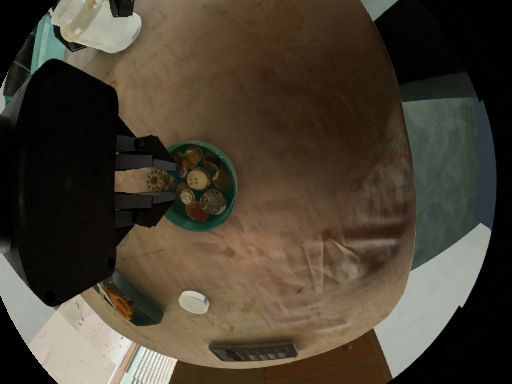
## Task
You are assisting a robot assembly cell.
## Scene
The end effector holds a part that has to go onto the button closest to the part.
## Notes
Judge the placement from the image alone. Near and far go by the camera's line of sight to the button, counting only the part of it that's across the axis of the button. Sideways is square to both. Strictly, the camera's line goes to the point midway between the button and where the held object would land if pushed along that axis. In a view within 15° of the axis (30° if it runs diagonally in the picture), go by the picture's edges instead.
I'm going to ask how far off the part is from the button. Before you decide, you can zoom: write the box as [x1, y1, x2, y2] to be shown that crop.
[120, 150, 220, 250]
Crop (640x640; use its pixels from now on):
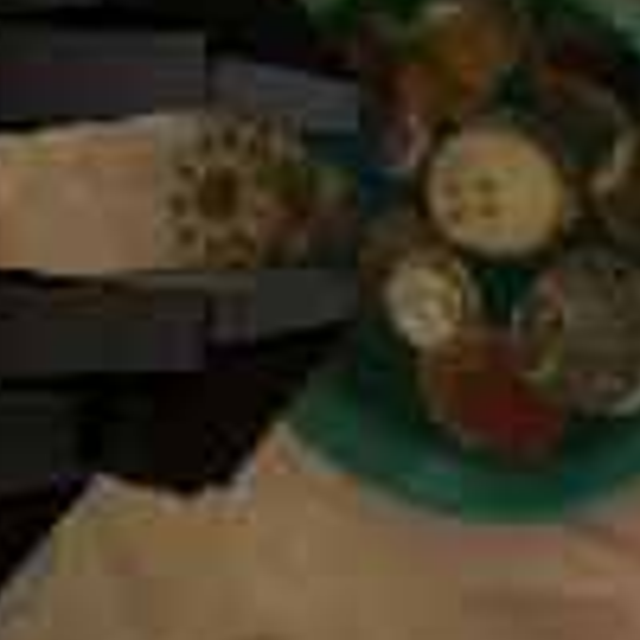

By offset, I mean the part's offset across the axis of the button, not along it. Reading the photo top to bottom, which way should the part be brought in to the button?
Toward the bottom

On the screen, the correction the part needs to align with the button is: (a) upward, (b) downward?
(b) downward
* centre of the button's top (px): [309, 206]
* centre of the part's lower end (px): [262, 200]
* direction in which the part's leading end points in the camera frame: [0.05, -0.05, 1.00]
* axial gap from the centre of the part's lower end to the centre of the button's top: 14.1 mm
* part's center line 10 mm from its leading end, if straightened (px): [227, 219]
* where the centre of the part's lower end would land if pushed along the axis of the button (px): [306, 175]
